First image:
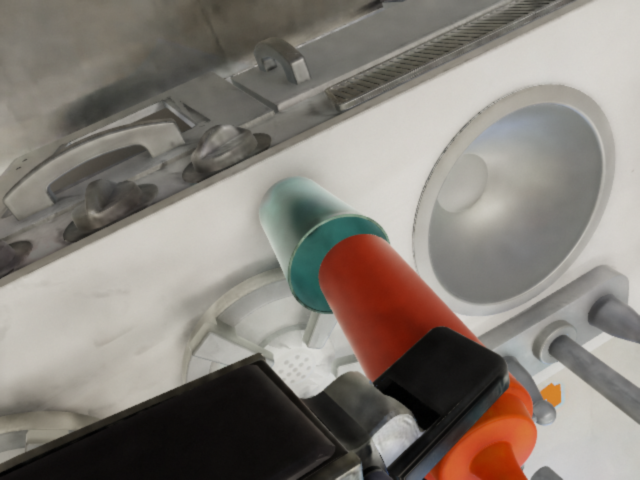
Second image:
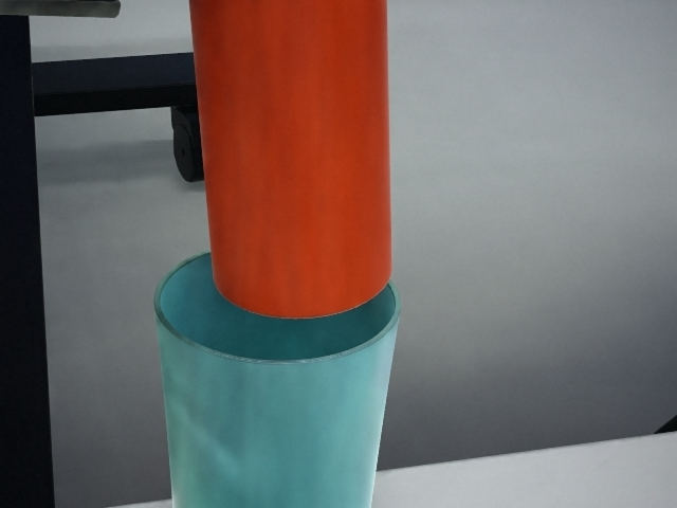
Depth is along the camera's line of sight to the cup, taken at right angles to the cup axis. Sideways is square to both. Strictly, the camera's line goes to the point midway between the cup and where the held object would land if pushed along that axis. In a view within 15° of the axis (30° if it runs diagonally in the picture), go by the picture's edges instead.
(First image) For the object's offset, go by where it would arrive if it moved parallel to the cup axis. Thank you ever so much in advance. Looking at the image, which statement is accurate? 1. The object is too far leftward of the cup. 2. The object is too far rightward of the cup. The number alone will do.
2

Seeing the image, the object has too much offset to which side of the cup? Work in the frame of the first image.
The right

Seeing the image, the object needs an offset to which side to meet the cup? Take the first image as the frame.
The left

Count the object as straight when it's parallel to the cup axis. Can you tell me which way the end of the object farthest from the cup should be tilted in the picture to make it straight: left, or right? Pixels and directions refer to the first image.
Right

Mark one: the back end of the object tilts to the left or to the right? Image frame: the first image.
left

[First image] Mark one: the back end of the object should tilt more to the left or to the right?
right
